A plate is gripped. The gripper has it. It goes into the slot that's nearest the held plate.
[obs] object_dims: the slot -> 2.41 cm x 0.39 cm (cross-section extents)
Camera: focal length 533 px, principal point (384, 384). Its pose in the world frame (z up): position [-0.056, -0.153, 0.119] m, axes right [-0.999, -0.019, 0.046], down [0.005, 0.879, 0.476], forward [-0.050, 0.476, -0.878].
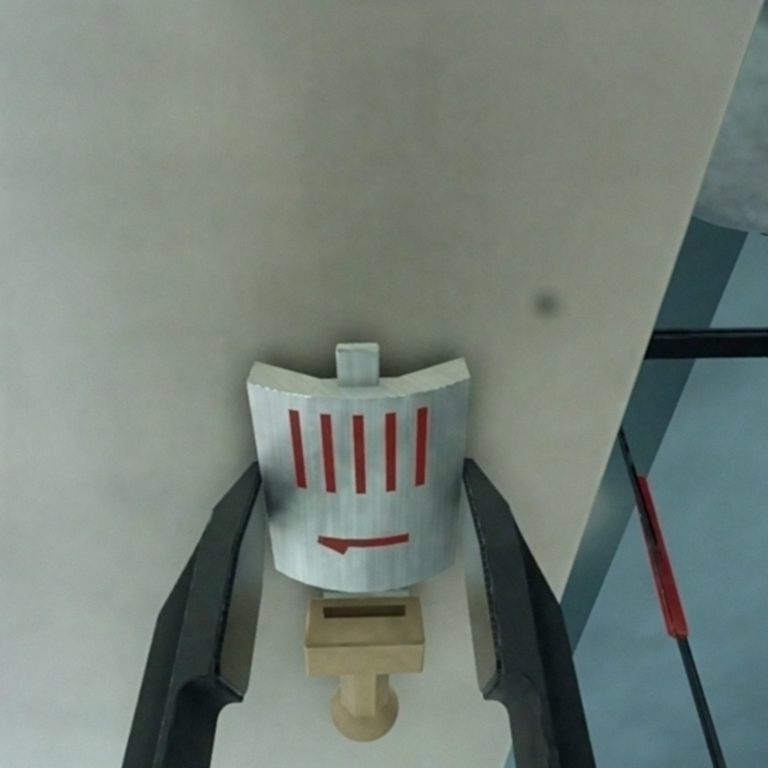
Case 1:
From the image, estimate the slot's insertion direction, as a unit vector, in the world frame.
[0.00, 1.00, 0.00]

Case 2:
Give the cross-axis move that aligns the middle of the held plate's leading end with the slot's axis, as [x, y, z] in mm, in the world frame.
[0.4, 0.0, -1.9]

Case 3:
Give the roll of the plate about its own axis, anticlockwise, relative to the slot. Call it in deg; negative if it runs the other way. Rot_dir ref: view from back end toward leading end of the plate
-1.1

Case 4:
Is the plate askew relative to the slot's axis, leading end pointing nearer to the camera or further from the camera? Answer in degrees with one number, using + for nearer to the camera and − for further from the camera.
-1.2

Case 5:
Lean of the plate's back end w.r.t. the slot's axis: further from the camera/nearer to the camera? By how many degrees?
1.2 degrees nearer

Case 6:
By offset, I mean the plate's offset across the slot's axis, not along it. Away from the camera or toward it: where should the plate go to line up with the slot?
Away from it

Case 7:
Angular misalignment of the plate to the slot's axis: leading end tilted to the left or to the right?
Right

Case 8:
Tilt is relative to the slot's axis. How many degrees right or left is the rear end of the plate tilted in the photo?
1.6° left.

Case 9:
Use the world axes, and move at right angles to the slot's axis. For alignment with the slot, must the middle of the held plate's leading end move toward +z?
No

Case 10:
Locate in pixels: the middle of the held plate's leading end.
(366, 592)

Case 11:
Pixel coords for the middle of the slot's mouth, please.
(364, 611)

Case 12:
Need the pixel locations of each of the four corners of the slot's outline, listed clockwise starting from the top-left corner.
(324, 606), (404, 604), (405, 615), (323, 618)

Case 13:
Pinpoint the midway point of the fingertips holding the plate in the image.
(363, 463)

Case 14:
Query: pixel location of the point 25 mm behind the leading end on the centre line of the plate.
(364, 528)

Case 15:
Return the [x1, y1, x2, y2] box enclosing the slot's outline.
[323, 604, 405, 618]

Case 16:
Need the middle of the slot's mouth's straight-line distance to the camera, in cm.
17.2 cm

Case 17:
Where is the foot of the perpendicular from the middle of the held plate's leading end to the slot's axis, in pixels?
(364, 587)

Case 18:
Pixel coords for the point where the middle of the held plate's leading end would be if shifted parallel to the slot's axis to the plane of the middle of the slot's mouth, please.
(366, 616)
